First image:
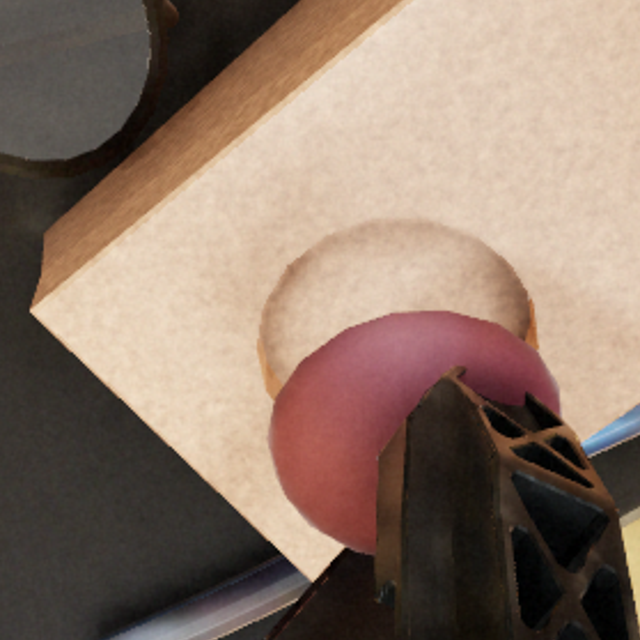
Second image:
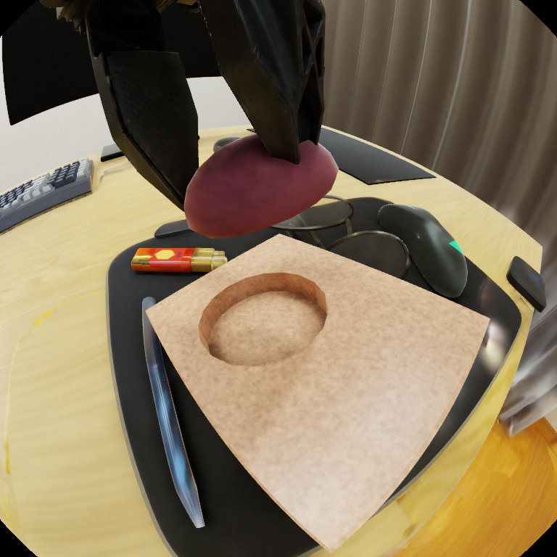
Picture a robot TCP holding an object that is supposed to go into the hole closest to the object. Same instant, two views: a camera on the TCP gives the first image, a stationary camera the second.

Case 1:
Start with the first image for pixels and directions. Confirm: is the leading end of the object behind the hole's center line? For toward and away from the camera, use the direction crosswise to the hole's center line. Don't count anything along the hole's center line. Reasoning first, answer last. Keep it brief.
The first image: leading end at (412, 420), hole at (397, 347)
The second image: leading end at (263, 196), hole at (260, 311)
Let g be the gap along the axis, d the offset away from the first image's camera, and s the offset to the right in the first image
s ≈ 1.0 mm
In the first image it looks 10.1 mm out along the axis: 0.47 g + 0.88 d = 10.1
In the second image it looks 27.2 mm out along the axis: 0.76 g + 0.08 d - 0.65 s = 27.2
Solving: g = 37.5 mm, d = -8.6 mm
Final answer: No

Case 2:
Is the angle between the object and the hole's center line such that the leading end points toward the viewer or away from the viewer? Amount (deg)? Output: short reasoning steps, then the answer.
If it were straight, the object would be seen about 31° from end-on
It's seen about 40° from end-on
Its rear end leans 40 - 31 = 9° away from the viewer, so its leading end points toward the viewer
Final answer: Toward, 9 degrees

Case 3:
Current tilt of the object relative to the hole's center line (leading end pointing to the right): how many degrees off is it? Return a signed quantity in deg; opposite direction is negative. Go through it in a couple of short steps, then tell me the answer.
Leading end at (412, 420)
10 mm back along its center line: (422, 469)
If it were straight, that would be at (417, 460)
The difference has a component of 3.9 px to the right
At about 7.71 px/mm, that's 3.9 / 7.71 = 0.5 mm
Its rear end leans asin(0.5 / 10) = 3° that way, so its leading end points to the left
Final answer: -3

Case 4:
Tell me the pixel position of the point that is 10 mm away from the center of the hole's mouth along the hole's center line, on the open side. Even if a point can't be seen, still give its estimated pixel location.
(400, 378)

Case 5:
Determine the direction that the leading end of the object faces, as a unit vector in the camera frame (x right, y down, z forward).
[-0.05, -0.61, 0.79]

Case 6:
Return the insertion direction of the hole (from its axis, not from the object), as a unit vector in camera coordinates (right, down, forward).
[0.03, -0.49, 0.87]

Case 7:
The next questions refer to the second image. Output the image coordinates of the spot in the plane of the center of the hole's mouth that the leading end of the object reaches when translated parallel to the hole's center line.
(287, 307)

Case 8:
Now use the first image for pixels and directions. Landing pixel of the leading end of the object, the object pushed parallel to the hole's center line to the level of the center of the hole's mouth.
(398, 296)
